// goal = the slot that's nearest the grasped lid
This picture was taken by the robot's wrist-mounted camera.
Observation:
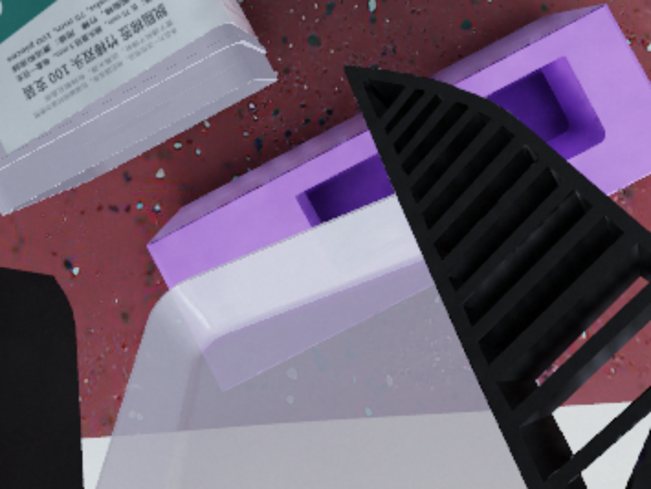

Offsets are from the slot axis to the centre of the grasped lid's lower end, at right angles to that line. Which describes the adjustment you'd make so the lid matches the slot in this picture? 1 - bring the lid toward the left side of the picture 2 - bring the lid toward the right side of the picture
2
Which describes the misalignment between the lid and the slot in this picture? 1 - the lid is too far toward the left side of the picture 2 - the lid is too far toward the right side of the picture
1
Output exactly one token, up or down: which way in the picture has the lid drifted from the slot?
down
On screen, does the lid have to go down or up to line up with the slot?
Up
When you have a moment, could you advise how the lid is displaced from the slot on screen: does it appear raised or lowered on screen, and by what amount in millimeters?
Lowered, 14.8 mm
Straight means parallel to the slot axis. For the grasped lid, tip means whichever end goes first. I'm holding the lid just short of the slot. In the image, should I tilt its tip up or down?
Down
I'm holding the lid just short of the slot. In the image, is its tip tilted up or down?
Up
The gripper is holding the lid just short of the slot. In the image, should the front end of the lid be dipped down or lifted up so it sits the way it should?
down
